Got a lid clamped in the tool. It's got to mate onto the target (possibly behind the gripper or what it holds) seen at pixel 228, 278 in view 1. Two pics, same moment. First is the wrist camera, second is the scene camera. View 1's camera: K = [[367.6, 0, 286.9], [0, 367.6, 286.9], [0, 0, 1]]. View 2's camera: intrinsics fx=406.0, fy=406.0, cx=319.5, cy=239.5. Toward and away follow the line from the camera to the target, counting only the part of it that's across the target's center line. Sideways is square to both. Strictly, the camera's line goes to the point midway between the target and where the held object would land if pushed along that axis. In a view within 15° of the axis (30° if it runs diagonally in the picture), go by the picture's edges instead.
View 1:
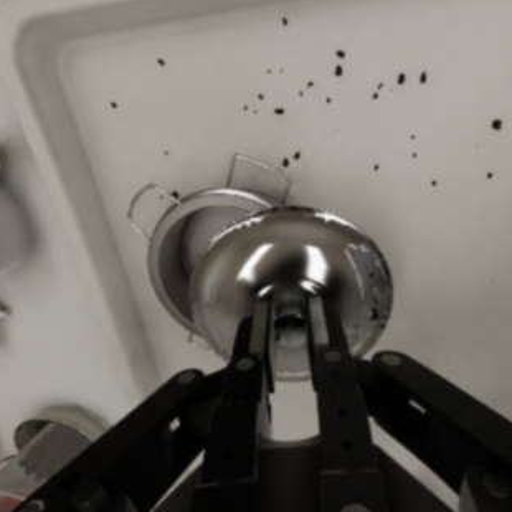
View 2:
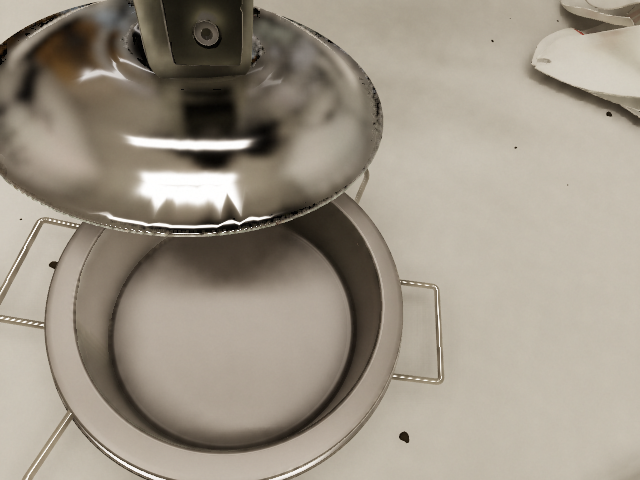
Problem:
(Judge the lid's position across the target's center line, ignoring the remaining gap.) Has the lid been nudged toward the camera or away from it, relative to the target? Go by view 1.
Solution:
Toward it

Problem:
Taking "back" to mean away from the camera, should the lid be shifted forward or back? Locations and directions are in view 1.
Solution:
back

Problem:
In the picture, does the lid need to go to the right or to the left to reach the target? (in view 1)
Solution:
It needs to go to the left.

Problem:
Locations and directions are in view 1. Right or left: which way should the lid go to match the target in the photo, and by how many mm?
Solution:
Left, 35.7 mm

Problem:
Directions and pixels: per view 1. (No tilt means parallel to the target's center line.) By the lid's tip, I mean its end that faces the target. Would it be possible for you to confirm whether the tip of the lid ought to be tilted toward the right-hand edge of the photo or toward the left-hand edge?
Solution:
It ought to be tilted toward the right-hand edge.
